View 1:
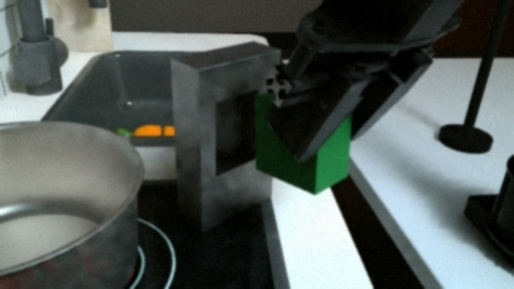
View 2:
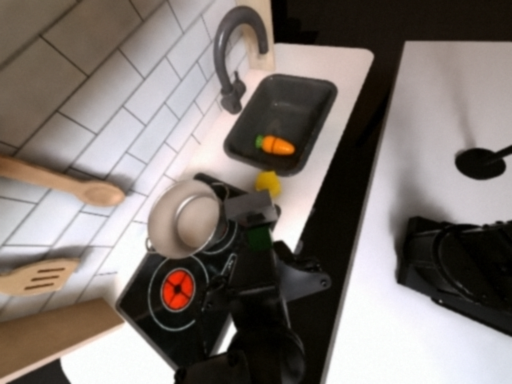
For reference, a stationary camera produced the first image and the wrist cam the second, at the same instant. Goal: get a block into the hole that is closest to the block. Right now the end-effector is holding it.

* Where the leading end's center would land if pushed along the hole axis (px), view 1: [246, 114]
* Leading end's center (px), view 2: [260, 231]
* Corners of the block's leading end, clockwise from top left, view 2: [246, 230], [267, 225], [271, 231], [253, 236]
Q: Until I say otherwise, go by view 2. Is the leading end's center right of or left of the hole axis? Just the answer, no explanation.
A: Right
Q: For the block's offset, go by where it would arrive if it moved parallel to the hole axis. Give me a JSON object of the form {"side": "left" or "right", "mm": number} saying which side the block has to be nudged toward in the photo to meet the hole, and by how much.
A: {"side": "left", "mm": 5.0}
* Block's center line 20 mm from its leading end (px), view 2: [263, 247]
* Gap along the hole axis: 19.6 mm
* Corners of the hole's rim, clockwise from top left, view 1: [215, 102], [258, 89], [255, 159], [215, 176]
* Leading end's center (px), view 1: [273, 127]
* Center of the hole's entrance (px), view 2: [253, 218]
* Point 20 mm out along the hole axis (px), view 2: [256, 233]
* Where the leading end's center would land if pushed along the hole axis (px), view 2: [257, 216]
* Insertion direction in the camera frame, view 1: [-0.70, -0.36, 0.62]
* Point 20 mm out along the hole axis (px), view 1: [263, 146]
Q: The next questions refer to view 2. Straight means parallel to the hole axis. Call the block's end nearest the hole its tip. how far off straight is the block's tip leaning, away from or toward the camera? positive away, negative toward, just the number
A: +5.2°
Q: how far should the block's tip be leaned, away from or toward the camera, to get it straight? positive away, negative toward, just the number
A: -5.2°
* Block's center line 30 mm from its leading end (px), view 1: [320, 143]
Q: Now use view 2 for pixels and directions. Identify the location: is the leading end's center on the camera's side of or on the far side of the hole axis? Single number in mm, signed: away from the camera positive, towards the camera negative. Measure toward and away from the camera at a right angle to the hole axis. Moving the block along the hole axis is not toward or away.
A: -9.7
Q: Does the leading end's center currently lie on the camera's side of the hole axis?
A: Yes
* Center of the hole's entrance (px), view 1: [237, 133]
